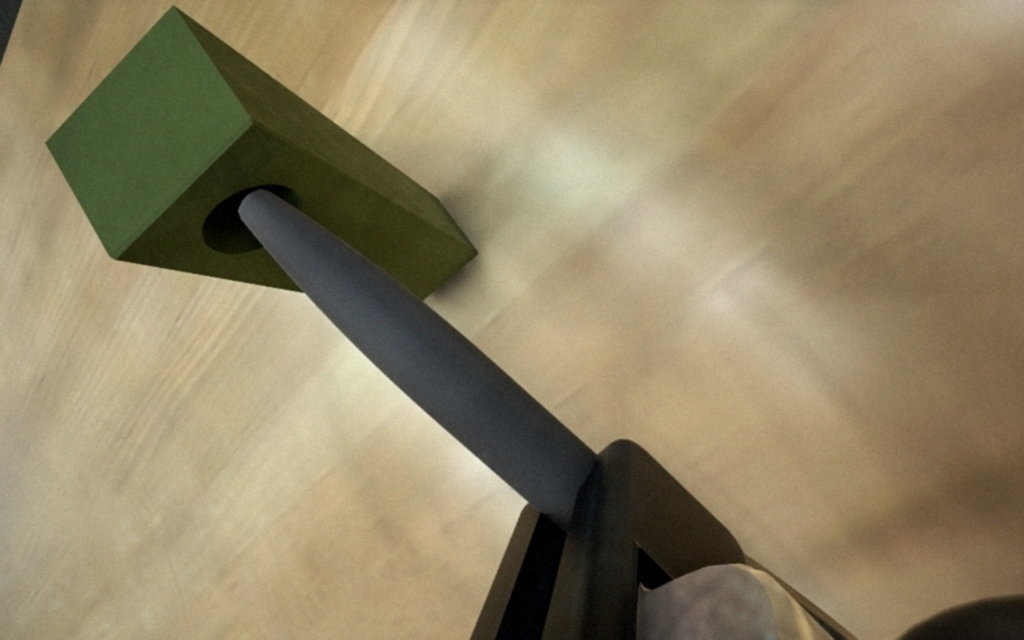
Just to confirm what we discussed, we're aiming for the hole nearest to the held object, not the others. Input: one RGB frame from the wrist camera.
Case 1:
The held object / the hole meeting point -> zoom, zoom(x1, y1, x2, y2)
zoom(0, 0, 490, 490)
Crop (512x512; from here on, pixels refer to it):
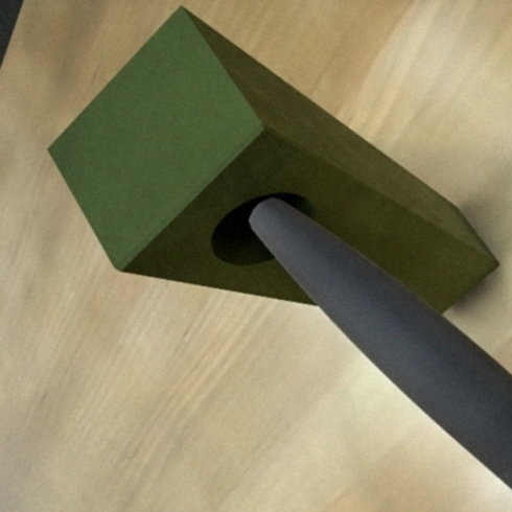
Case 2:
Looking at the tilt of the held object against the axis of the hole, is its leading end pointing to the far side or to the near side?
near side
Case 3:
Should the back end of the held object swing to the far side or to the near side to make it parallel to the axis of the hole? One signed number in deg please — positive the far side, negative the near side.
-12.6
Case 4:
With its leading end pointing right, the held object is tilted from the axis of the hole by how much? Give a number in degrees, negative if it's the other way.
-15.8
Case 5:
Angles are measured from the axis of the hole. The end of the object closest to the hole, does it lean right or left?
It leans left.
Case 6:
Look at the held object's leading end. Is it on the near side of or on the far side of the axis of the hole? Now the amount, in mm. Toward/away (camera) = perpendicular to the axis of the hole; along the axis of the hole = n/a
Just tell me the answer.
7.9 mm to the near side
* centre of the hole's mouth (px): (266, 230)
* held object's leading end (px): (260, 209)
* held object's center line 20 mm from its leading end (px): (396, 327)
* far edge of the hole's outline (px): (282, 255)
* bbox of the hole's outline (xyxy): [210, 192, 315, 265]
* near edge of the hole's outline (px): (246, 201)
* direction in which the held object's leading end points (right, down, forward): [-0.74, -0.66, -0.08]
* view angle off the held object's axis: 67.3 deg
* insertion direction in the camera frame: [-0.59, -0.78, 0.21]
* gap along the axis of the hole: 2.7 mm
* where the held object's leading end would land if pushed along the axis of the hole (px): (249, 191)
